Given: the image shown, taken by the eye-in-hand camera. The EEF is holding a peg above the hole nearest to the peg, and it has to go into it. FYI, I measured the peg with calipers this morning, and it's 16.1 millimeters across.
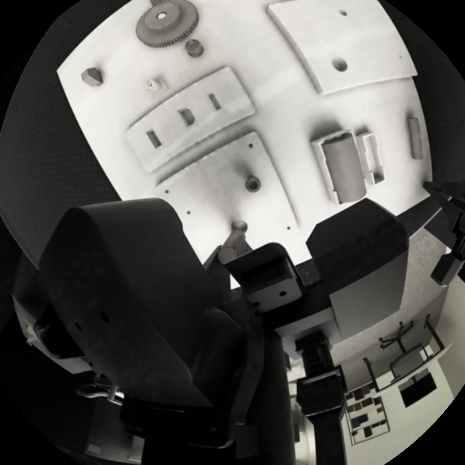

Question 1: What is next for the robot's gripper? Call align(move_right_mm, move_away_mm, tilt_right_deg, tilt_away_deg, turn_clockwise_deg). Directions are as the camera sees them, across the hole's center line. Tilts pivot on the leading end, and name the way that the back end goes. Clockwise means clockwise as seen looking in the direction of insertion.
align(1.3, -7.6, 8, 12, 0)
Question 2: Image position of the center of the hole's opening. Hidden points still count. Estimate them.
[239, 227]
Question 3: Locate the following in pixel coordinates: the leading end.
[237, 237]
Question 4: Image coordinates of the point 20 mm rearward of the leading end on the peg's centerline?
[234, 243]
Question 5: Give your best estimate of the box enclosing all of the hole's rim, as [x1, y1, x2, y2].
[230, 219, 247, 234]
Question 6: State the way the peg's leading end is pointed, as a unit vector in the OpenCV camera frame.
[0.18, -0.27, 0.95]
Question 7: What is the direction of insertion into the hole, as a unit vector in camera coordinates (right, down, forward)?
[0.03, -0.47, 0.88]
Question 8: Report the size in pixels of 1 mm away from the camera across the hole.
0.9
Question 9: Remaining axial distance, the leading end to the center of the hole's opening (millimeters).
7 mm
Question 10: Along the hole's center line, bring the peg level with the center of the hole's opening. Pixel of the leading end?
[237, 234]
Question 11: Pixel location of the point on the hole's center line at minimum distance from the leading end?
[239, 230]
